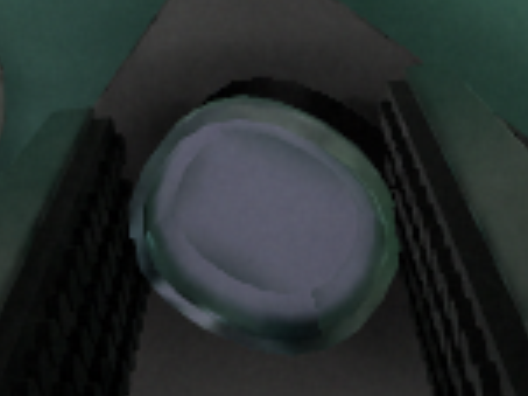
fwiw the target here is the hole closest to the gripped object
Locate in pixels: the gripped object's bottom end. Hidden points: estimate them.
(267, 209)

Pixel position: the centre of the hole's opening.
(284, 199)

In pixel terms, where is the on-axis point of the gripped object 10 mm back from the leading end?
(265, 227)

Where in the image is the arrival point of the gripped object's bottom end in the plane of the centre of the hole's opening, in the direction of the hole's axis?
(270, 204)
